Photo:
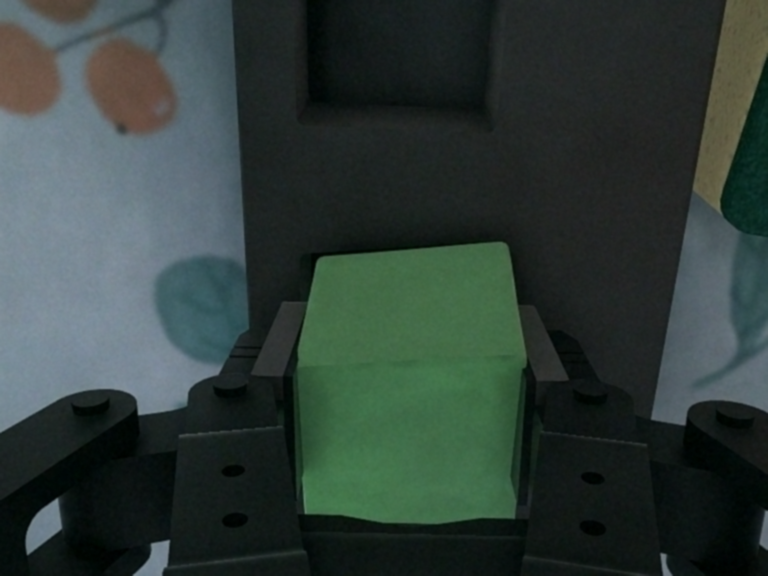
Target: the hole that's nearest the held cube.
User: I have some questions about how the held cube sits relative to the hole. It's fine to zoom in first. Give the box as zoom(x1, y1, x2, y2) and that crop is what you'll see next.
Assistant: zoom(170, 110, 560, 500)
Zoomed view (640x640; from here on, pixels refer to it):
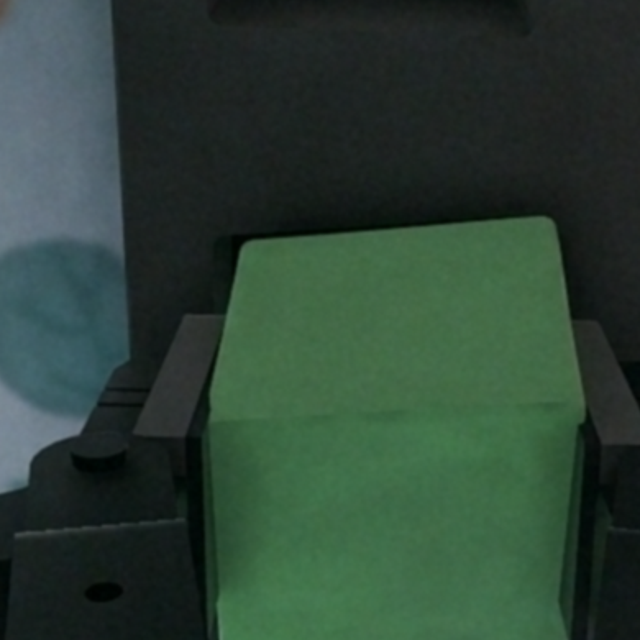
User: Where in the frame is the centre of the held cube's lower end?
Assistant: (395, 347)
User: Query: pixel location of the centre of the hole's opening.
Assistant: (364, 354)
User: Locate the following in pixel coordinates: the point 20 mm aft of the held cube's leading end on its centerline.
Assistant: (396, 441)
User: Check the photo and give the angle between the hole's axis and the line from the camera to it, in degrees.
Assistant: 26
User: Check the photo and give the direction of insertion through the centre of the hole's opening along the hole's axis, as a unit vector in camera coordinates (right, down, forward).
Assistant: [0.01, -0.40, 0.92]
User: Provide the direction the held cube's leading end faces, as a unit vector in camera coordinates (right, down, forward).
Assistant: [0.02, -0.49, 0.87]
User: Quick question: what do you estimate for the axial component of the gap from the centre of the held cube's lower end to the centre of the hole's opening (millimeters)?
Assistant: 3.1
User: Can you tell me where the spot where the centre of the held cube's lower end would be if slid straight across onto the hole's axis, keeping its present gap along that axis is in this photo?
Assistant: (364, 365)
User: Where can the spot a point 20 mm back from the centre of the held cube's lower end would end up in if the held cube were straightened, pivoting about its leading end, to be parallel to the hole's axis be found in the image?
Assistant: (398, 425)
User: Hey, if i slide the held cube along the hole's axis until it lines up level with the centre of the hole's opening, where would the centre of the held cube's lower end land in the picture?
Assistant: (395, 336)
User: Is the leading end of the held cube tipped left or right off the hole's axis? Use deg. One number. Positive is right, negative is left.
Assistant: 1
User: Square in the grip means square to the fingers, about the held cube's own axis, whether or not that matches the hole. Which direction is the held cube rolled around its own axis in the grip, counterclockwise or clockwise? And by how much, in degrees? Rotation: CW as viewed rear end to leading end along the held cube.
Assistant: 1° counterclockwise
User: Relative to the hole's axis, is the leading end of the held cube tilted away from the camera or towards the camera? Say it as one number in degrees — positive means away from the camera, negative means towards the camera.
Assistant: -6
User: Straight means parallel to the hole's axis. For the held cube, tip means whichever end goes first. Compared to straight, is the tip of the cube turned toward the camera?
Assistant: Yes
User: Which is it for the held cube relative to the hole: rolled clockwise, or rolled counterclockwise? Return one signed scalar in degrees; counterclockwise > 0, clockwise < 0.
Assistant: 1
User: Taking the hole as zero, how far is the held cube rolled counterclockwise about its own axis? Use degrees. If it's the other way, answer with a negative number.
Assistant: 1
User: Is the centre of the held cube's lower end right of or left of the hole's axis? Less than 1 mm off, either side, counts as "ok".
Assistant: right
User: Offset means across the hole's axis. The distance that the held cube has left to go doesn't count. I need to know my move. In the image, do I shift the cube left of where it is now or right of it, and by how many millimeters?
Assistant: Left of it, 4.0 mm
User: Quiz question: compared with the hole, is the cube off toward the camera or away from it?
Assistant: Toward it
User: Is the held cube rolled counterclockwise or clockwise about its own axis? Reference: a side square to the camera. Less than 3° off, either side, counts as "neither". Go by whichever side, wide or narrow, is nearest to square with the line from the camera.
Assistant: neither
